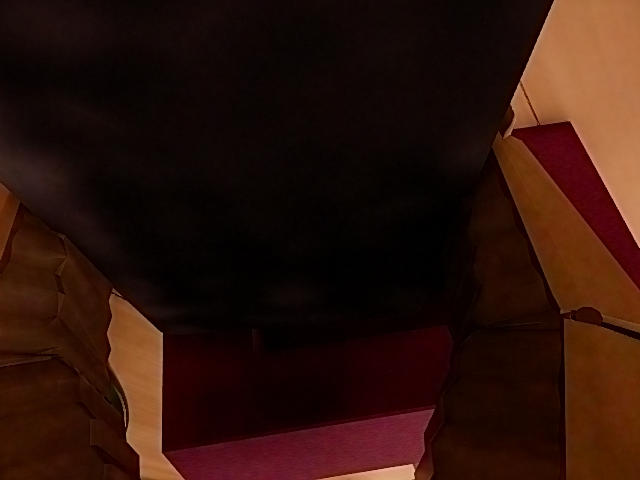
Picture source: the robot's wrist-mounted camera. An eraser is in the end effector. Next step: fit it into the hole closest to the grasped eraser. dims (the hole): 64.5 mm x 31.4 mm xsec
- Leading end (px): (290, 272)
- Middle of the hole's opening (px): (372, 280)
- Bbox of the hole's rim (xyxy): [244, 215, 513, 354]
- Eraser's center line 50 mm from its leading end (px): (263, 158)
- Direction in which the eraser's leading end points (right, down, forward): [0.04, 0.42, 0.91]
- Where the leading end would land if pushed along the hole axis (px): (296, 305)
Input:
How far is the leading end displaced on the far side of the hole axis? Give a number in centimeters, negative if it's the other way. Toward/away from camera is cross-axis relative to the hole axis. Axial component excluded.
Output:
-0.6
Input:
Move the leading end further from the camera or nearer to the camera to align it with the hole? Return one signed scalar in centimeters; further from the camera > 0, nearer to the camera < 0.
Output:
0.6
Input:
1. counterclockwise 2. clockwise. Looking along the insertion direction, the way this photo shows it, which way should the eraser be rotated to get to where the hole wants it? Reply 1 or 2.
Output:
1
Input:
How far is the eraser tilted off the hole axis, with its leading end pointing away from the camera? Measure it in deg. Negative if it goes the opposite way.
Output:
11
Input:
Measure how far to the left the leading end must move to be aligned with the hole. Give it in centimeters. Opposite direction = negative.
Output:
-2.0
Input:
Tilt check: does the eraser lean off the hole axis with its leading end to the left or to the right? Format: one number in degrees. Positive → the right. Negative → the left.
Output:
0
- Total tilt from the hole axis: 11 degrees
